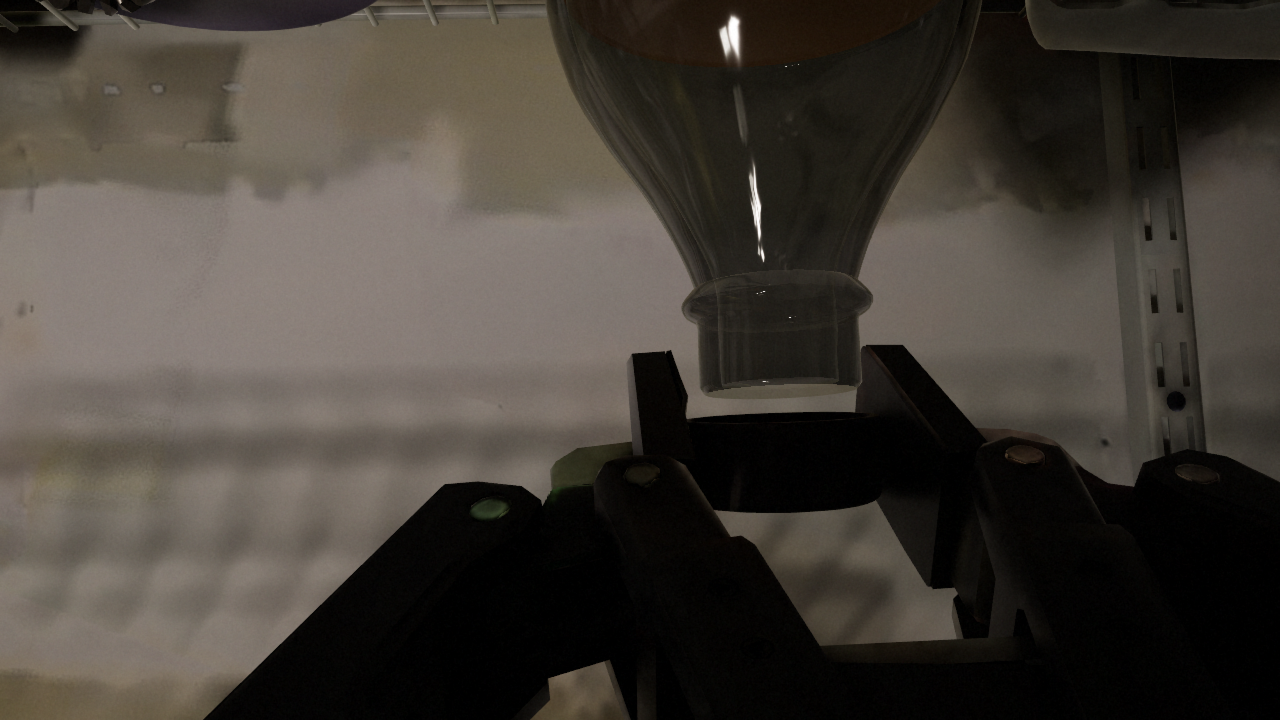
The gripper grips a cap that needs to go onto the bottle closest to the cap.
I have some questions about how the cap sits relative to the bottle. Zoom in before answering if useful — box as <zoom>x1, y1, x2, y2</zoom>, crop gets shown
<zoom>630, 330, 960, 660</zoom>
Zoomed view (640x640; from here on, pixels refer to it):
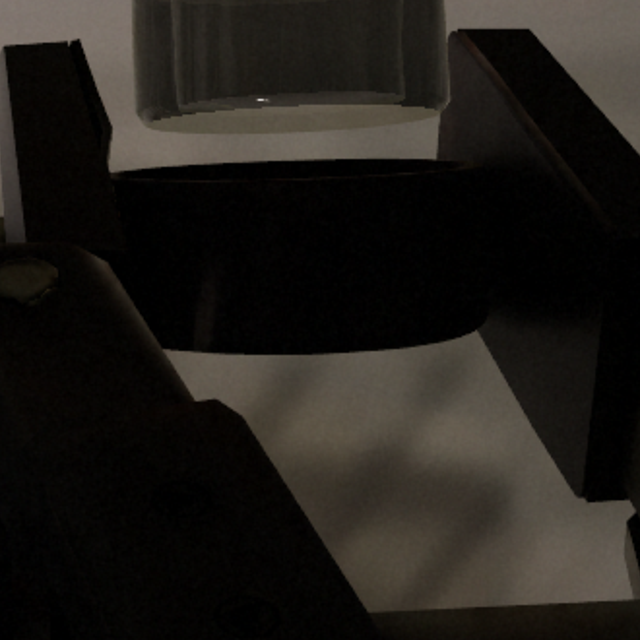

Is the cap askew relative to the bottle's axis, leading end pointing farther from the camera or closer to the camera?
closer

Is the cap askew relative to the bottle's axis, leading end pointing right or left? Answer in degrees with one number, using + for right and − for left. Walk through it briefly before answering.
Leading end at (290, 169)
10 mm back along its center line: (295, 295)
If it were straight, that would be at (294, 296)
The difference has a component of 0.4 px right
At about 12.82 px/mm, that's 0.4 / 12.82 = 0.0 mm
Its back end leans asin(0.0 / 10) = 0° that way
So: 0

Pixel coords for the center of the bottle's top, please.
(289, 122)

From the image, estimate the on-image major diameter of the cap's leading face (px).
385

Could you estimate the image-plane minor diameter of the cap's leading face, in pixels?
20

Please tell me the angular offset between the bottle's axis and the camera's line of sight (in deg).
84

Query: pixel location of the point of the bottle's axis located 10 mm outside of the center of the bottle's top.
(294, 249)

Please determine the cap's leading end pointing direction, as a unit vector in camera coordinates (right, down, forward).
[-0.04, -1.00, 0.01]

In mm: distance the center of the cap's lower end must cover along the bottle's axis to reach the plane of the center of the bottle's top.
3.6 mm

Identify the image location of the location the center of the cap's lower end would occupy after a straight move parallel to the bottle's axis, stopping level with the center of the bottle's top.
(288, 123)

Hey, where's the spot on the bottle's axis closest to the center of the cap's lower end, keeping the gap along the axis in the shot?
(291, 168)
